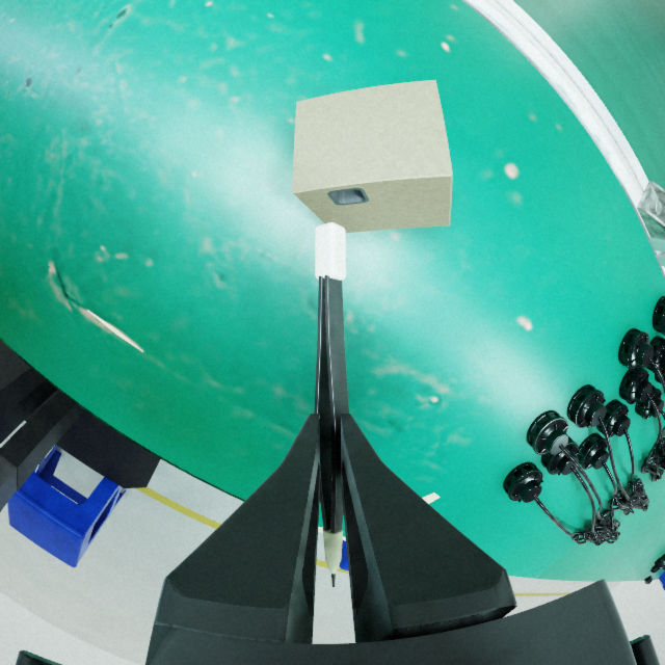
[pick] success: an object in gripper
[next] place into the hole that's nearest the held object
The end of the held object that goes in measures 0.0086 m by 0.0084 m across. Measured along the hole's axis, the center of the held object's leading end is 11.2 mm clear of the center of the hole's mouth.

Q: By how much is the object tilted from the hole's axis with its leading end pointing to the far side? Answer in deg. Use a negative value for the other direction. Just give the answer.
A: -1
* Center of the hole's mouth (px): (348, 196)
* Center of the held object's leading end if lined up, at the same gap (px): (349, 226)

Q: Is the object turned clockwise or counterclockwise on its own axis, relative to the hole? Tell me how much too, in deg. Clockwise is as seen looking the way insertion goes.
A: Counterclockwise, 18°
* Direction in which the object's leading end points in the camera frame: [-0.01, -1.00, 0.02]
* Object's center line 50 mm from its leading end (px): (331, 374)
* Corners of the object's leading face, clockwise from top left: (312, 225), (332, 220), (347, 226), (327, 231)
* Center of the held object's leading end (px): (330, 225)
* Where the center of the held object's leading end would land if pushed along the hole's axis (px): (330, 196)
